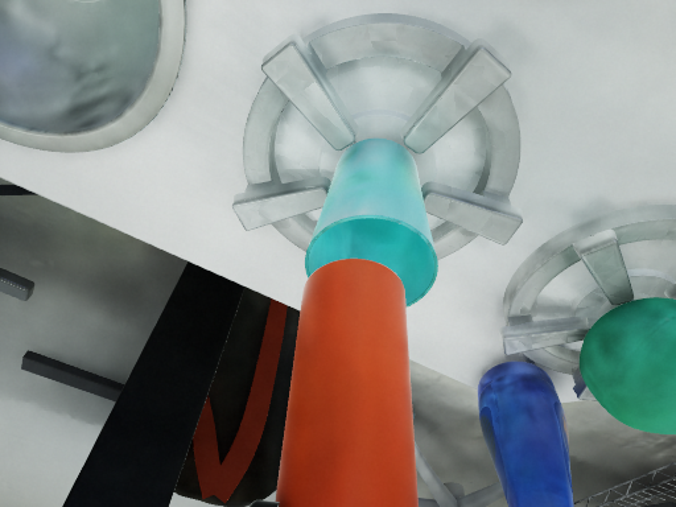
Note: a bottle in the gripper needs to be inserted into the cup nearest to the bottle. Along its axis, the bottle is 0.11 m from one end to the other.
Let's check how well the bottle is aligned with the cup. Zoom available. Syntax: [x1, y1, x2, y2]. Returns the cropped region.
[220, 97, 630, 507]
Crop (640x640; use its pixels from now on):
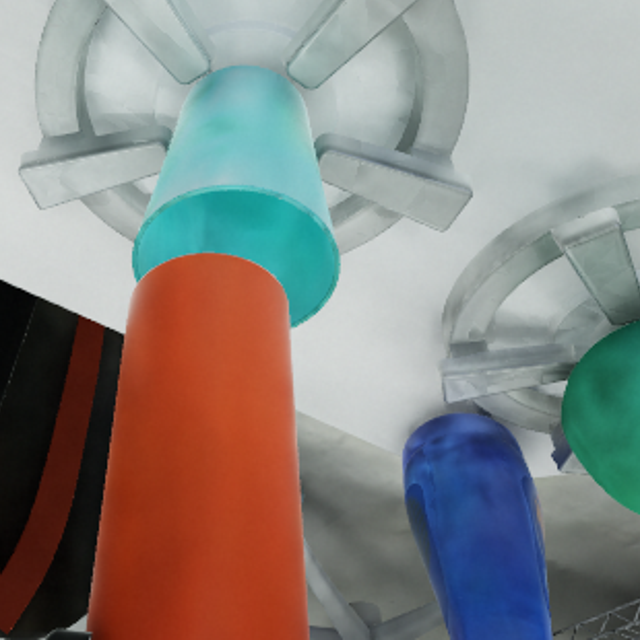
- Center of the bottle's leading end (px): (208, 306)
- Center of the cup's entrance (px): (234, 270)
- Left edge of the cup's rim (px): (136, 262)
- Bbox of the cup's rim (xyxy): [137, 190, 333, 336]
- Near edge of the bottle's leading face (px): (212, 249)
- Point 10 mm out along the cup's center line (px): (232, 300)
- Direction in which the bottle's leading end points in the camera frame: [0.02, -0.67, 0.74]
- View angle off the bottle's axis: 47°
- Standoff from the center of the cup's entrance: 12.1 mm
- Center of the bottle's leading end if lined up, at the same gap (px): (231, 307)

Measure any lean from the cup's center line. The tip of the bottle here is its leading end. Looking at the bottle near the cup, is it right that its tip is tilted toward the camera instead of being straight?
Yes

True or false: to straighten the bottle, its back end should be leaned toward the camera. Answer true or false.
true

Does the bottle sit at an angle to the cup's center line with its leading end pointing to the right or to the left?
Left

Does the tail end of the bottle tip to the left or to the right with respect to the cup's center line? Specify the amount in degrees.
Right, 4°
